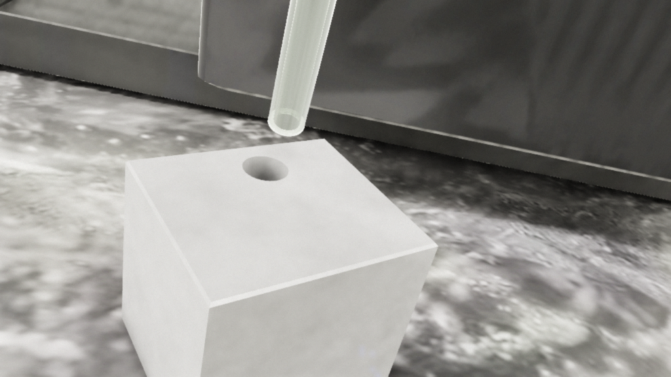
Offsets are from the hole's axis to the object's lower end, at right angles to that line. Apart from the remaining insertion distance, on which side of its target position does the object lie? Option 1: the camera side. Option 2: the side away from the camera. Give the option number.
2

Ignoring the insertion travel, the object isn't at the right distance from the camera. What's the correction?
Bring it closer to the camera.

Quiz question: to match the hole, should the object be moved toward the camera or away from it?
Toward it

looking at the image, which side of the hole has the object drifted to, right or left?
right

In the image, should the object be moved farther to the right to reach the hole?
No

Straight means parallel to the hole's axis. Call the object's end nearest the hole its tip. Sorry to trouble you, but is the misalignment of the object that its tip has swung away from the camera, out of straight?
Yes

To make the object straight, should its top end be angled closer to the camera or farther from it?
It should be angled farther from the camera.
